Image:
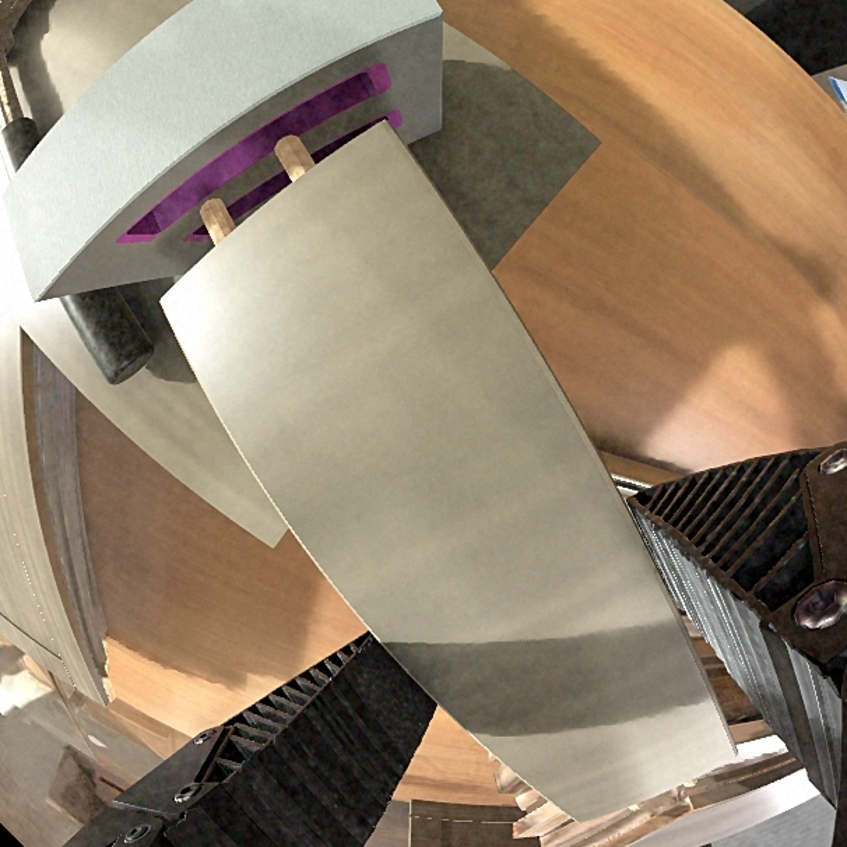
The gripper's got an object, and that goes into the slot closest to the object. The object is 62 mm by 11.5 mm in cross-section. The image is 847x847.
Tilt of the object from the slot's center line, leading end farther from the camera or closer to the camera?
farther

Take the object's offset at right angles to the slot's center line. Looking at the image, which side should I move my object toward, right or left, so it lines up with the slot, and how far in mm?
Right, 0.9 mm

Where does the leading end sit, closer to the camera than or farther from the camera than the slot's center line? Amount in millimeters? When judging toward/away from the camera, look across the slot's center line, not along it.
0.4 mm farther
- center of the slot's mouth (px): [242, 156]
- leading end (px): [246, 174]
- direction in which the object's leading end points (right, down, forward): [-0.53, -0.85, -0.08]
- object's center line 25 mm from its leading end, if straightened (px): [293, 270]
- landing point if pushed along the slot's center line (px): [239, 158]
